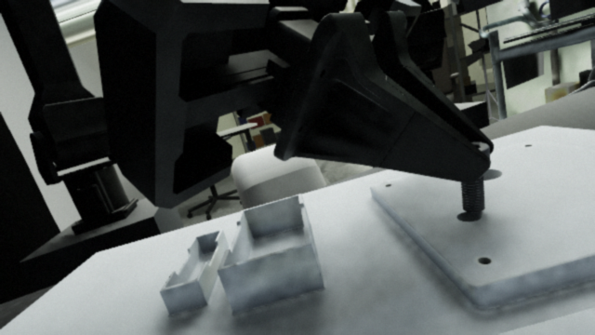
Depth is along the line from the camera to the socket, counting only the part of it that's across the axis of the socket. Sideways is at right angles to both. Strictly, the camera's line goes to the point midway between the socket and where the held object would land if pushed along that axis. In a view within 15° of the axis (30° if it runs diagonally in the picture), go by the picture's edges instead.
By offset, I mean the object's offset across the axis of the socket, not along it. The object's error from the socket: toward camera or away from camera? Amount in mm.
Away from camera, 3.6 mm.
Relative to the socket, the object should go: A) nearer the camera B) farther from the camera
A
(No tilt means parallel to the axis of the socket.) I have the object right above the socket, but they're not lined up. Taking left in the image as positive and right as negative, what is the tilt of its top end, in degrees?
-4°
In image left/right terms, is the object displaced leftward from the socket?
No
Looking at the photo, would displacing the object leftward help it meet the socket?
Yes
